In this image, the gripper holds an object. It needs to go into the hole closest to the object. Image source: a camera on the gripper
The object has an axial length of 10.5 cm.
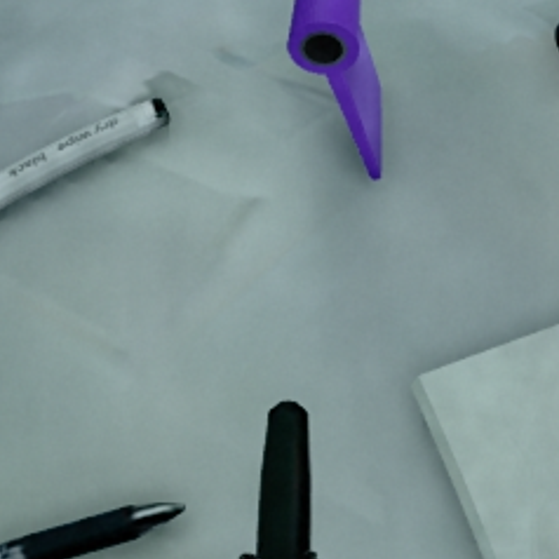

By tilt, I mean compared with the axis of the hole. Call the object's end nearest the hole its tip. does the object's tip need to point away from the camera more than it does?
no
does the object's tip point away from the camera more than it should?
yes
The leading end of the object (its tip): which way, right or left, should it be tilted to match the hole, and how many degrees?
Right, 3°
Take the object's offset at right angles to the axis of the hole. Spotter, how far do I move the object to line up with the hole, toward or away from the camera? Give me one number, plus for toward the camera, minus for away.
+3.3 mm
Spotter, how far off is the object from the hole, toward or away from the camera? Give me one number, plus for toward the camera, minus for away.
-3.3 mm
